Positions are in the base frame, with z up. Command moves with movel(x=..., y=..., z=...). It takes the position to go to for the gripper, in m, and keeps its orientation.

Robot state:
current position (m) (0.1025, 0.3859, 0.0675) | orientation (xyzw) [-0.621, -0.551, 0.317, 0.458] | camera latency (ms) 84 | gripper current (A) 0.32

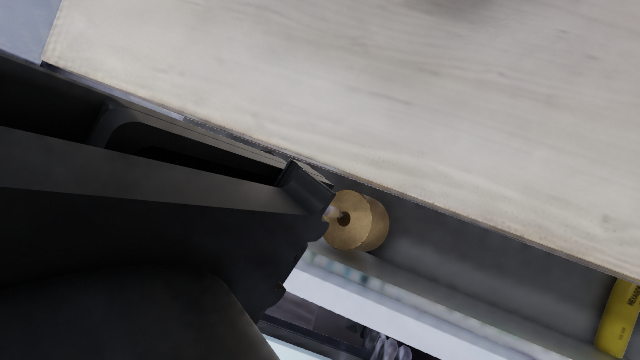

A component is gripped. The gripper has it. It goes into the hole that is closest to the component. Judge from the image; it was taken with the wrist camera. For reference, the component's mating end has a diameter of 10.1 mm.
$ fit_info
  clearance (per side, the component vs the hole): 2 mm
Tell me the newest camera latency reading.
84 ms

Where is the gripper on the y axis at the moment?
0.3859 m
